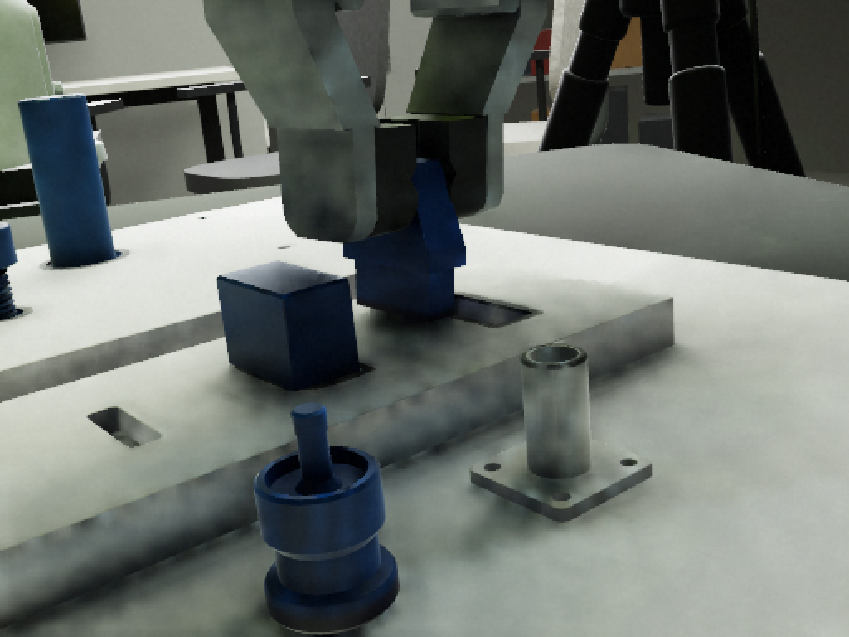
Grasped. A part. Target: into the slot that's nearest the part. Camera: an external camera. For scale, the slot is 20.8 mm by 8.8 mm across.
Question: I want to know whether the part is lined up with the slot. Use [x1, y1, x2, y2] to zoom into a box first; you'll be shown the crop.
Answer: [180, 100, 620, 540]
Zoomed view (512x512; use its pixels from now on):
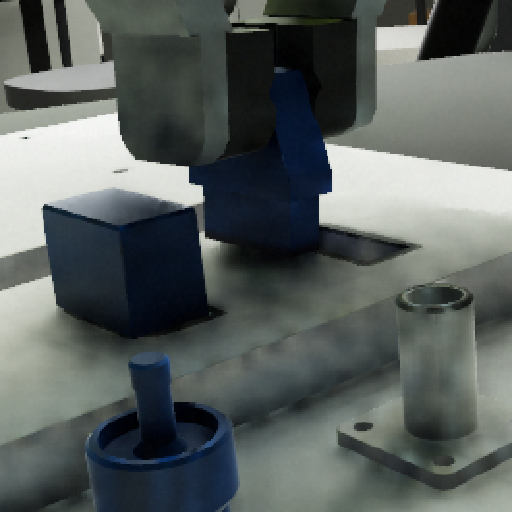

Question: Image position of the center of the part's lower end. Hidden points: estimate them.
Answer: [260, 243]

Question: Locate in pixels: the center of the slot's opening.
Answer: [342, 242]

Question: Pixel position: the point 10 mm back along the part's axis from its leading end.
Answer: [259, 179]

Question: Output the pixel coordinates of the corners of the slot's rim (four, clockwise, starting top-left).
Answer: [278, 238], [320, 225], [411, 246], [367, 261]

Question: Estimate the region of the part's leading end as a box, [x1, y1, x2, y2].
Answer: [204, 229, 319, 258]

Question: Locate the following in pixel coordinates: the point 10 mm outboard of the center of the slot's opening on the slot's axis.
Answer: [337, 179]

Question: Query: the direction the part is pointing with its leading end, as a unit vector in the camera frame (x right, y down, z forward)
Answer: [0.01, 0.96, 0.28]

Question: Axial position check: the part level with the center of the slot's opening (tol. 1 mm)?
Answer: Yes

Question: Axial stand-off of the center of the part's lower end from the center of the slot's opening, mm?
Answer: 1.0 mm

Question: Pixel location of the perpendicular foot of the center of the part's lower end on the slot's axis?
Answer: [342, 236]

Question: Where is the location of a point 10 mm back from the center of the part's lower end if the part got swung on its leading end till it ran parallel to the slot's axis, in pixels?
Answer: [254, 179]

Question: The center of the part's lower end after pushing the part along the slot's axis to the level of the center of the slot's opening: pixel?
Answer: [261, 249]

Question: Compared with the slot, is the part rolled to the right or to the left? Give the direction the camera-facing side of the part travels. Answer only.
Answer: Right

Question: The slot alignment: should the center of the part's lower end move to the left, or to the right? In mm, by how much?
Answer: Right, 12.5 mm

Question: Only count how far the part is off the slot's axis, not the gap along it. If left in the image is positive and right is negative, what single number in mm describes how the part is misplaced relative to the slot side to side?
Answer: +12.5 mm

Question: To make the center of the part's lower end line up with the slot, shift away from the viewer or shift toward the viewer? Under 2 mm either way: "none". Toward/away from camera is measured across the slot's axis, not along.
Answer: none
